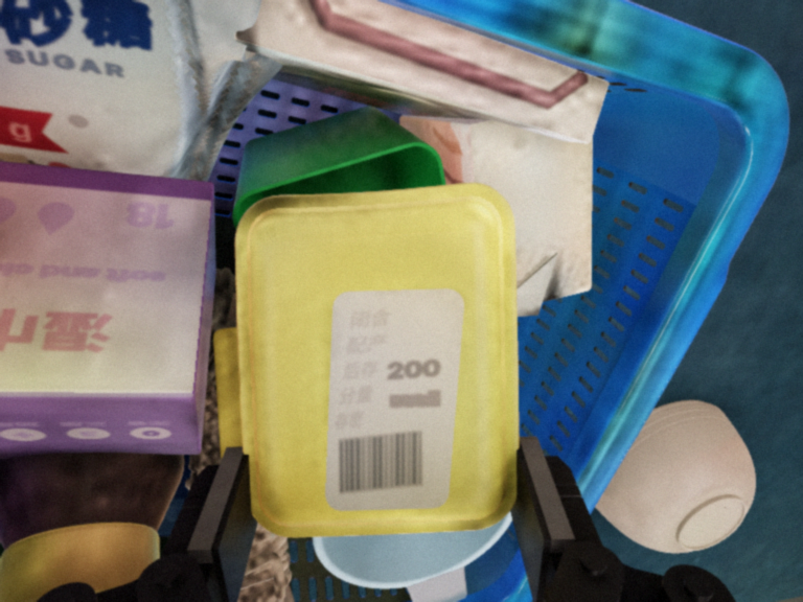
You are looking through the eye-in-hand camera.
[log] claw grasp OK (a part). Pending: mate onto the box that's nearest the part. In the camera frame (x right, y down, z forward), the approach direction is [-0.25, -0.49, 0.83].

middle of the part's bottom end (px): [366, 361]
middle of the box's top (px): [366, 282]
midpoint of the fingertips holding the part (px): [384, 464]
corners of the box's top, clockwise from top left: [221, 198], [436, 133], [476, 347], [308, 404]
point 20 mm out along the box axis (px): [378, 313]
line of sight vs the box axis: 30°
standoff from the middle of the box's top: 4.52 cm
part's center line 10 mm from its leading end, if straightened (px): [373, 384]
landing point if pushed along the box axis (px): [339, 282]
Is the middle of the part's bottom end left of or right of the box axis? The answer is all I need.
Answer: left
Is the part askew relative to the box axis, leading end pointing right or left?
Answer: right
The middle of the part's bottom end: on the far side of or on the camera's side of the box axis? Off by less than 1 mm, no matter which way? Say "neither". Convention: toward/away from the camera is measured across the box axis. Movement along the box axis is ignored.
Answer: camera's side
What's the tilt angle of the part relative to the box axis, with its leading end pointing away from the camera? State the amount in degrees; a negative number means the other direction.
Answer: +29
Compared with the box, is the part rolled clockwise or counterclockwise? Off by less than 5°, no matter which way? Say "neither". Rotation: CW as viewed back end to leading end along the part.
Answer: clockwise
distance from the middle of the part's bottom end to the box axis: 0.91 cm
